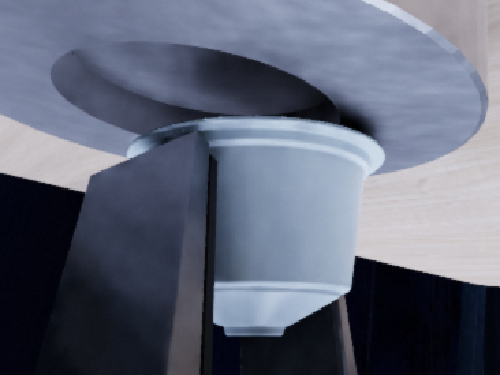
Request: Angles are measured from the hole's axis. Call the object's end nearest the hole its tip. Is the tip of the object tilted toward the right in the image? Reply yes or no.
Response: no
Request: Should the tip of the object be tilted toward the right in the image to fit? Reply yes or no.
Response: yes
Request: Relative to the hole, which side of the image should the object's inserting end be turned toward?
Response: Right
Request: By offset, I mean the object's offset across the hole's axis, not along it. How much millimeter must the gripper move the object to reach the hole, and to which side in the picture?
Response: 13.9 mm to the left
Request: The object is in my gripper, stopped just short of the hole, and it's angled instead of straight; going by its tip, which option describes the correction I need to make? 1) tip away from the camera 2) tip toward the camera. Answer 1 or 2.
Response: 2
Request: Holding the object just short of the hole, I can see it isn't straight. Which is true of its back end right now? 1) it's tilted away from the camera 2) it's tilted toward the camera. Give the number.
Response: 2
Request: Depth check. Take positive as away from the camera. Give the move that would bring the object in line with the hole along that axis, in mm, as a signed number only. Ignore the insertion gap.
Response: -5.6
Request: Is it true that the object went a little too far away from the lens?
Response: Yes
